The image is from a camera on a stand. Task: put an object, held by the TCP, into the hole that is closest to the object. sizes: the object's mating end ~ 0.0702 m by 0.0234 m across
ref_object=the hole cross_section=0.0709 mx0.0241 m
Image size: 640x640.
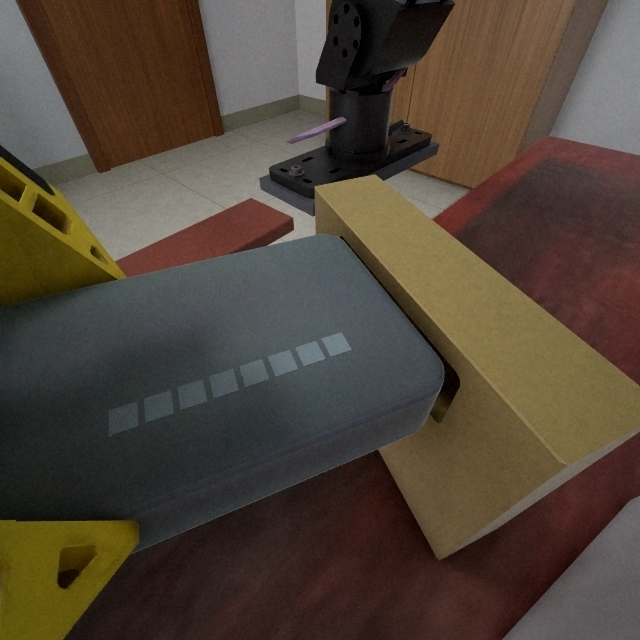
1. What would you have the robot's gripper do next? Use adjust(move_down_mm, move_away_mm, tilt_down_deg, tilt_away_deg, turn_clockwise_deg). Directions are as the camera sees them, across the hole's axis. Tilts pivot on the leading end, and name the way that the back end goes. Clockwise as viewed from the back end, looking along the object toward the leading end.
adjust(1.5, 4.8, 0, 0, 0)

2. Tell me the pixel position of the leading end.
[380, 313]

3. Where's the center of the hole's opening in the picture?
[382, 317]

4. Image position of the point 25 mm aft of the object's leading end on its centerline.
[307, 336]

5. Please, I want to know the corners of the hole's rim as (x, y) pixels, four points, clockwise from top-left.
[339, 232], [463, 380], [438, 426], [337, 282]

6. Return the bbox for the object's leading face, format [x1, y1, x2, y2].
[339, 233, 452, 413]

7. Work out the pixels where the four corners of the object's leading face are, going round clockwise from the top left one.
[341, 233], [452, 366], [430, 413], [339, 282]

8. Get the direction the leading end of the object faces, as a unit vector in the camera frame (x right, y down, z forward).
[0.93, -0.28, 0.26]

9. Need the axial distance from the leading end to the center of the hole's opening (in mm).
2

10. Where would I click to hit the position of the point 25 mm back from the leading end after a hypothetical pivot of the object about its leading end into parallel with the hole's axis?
[307, 336]

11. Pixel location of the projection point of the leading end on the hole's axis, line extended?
[376, 319]

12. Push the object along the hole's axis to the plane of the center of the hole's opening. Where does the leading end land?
[387, 311]
